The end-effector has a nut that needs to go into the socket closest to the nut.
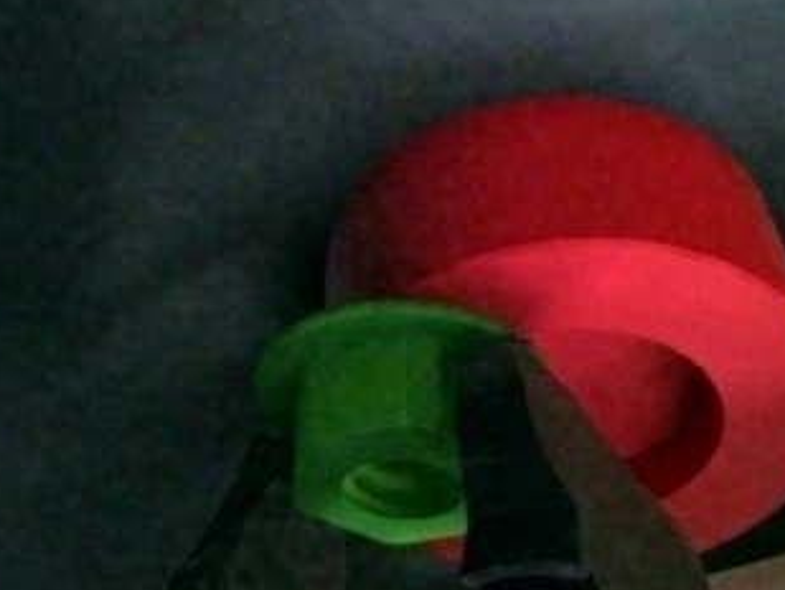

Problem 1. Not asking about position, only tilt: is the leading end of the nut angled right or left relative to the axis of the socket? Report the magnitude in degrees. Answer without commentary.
right, 2 degrees

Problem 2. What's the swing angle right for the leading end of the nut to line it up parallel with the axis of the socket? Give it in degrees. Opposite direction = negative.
-2

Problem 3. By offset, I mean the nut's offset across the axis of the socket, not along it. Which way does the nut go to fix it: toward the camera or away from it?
Away from the camera, 14 mm.

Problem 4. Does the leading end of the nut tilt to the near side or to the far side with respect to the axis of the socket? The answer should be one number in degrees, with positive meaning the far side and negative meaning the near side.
-9
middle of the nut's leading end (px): (403, 383)
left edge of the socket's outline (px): (426, 439)
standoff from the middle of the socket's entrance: 3 mm
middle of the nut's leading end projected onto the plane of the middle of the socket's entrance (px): (402, 363)
